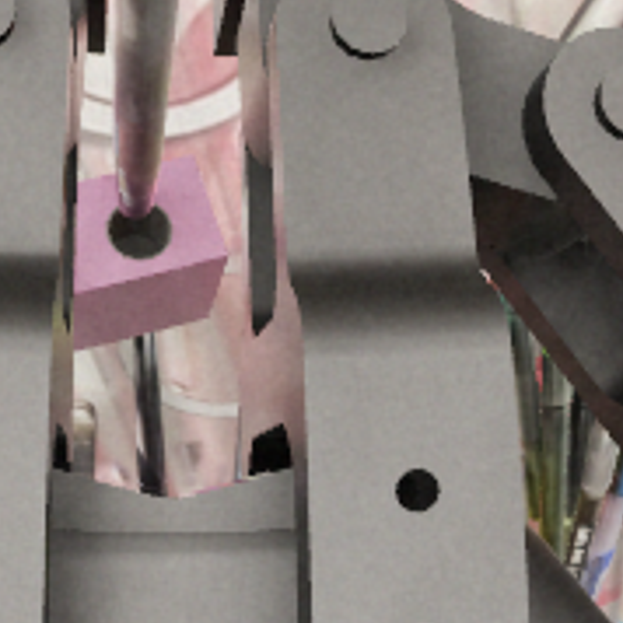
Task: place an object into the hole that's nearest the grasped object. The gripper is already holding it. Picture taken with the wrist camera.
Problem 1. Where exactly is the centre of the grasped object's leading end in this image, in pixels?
[135, 204]
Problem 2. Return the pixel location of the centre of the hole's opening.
[139, 229]
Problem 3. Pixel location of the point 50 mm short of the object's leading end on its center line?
[140, 106]
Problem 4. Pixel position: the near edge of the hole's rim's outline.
[135, 258]
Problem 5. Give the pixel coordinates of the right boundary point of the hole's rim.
[170, 233]
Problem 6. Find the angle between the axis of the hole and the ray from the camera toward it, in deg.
23°
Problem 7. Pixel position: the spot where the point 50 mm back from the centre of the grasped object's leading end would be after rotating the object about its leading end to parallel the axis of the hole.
[149, 87]
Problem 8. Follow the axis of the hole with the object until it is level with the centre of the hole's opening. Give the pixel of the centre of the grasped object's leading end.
[132, 225]
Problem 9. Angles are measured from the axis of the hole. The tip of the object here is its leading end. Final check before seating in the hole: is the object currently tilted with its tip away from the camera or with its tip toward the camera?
It is tilted with its tip 4° away from the camera.
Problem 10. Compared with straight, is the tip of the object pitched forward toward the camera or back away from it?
The tip is pitched back away from the camera.
